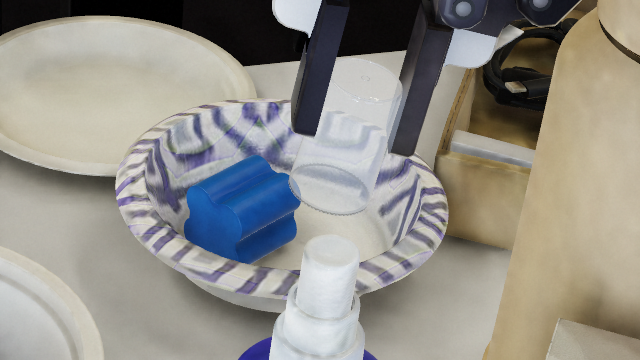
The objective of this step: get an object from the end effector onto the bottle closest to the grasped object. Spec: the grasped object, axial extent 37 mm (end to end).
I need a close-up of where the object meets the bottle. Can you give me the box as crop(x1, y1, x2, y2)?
crop(180, 0, 540, 360)
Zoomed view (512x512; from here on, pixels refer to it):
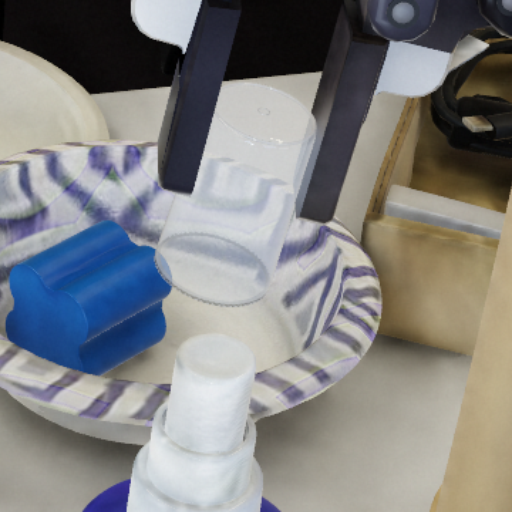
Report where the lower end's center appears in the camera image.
(212, 269)
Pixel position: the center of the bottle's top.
(217, 355)
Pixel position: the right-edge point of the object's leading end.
(270, 284)
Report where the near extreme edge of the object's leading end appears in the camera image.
(207, 304)
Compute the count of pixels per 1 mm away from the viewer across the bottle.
3.1
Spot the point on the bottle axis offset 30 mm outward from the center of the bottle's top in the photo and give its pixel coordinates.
(234, 232)
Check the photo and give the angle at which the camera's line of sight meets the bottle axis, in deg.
53
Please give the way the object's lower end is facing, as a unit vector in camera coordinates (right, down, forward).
[-0.25, 0.79, 0.56]
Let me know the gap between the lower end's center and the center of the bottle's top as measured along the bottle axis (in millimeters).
23.3
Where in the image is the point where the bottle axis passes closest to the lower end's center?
(230, 260)
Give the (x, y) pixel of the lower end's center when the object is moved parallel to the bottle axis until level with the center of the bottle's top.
(199, 364)
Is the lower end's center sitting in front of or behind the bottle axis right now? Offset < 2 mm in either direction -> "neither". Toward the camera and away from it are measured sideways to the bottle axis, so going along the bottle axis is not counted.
in front
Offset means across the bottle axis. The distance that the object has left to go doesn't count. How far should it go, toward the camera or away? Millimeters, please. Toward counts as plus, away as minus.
-3.6 mm
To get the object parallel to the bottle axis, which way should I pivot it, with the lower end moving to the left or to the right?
right
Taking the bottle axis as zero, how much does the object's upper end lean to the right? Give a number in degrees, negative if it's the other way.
9
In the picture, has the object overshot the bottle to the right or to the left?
It has overshot to the left.
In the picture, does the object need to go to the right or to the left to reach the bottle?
It needs to go to the right.
